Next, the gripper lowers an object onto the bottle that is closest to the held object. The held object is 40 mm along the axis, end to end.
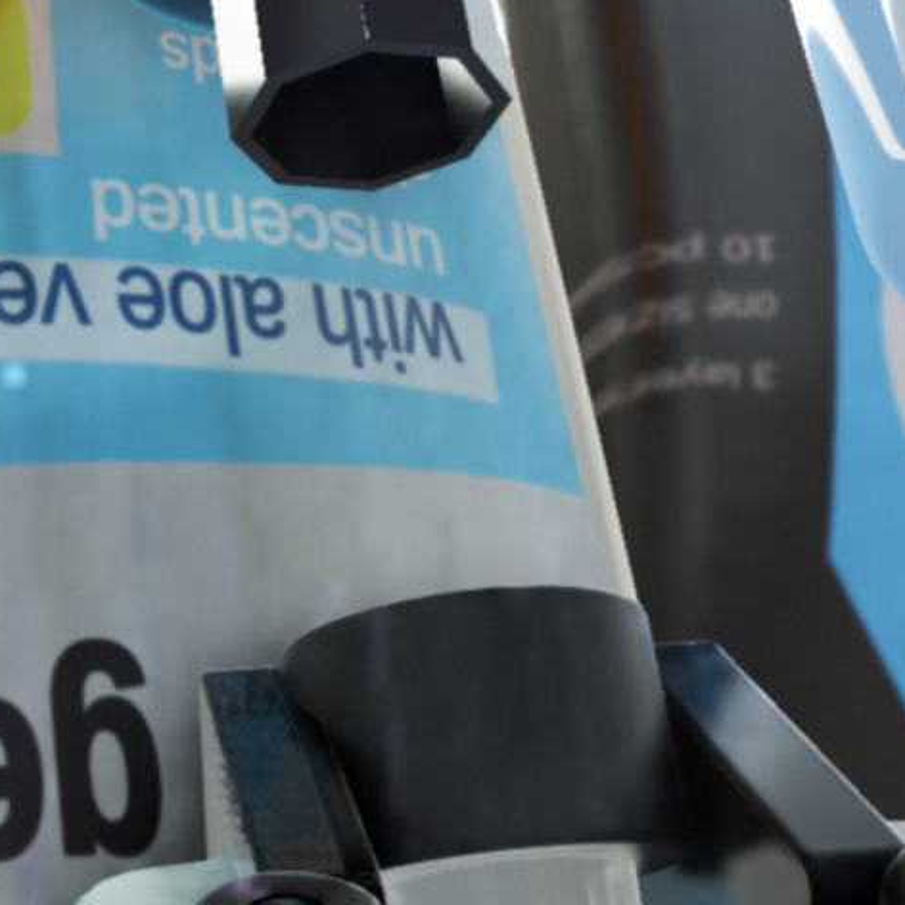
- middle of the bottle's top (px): (370, 119)
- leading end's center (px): (459, 634)
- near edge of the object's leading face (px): (451, 587)
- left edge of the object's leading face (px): (279, 658)
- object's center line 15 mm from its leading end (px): (495, 845)
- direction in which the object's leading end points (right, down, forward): [-0.08, -0.91, 0.40]
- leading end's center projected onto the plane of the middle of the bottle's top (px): (384, 207)
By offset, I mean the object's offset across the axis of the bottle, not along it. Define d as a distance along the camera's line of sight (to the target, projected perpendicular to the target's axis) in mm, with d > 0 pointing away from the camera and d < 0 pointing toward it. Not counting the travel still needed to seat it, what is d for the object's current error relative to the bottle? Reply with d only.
13.1
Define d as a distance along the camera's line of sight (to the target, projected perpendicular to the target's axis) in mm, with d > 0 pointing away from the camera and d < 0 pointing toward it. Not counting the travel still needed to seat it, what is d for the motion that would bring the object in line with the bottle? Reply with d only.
-13.1
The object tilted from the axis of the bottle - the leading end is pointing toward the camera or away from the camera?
toward
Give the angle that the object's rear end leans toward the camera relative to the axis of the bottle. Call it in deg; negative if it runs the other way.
-5.6
